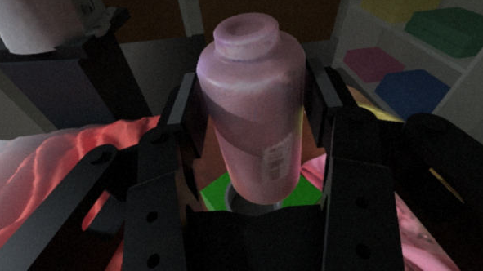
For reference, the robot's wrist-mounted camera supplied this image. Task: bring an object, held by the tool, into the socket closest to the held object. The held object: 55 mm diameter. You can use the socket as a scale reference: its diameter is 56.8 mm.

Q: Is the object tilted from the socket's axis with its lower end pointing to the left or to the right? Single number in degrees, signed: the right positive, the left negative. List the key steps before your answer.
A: Lower end at [264, 172]
50 mm back along its center line: [259, 134]
If it were straight, that would be at [266, 130]
The difference has a component of 6.9 px to the left
At about 1.57 px/mm, that's 6.9 / 1.57 = 4.4 mm
Its upper end leans asin(4.4 / 50) = 5° that way, so its lower end points to the right
Answer: 5
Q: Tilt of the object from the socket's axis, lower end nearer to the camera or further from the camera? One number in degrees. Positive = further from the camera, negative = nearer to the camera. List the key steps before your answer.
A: Lower end at [264, 172]
50 mm back along its center line: [259, 134]
If it were straight, that would be at [266, 130]
The difference has a component of 3.8 px nearer to the camera
At about 1.15 px/mm, that's 3.8 / 1.15 = 3.3 mm
Its upper end leans asin(3.3 / 50) = 4° that way, so its lower end points further from the camera
Answer: 4
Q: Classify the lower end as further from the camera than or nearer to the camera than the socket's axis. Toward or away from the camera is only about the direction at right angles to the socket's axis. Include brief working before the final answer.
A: Lower end at [264, 172], socket at [253, 195]
Gap along the axis ≈ 71.6 mm
Pushed straight in, it lands at [263, 209]
Its miss has a component of 14.1 px nearer to the camera
Scale that way ≈ 0.9 px/mm
Offset = 14.1 / 0.9 = 15.7 mm
Answer: nearer
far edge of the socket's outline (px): [253, 173]
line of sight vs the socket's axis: 26°
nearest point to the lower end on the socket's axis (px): [252, 156]
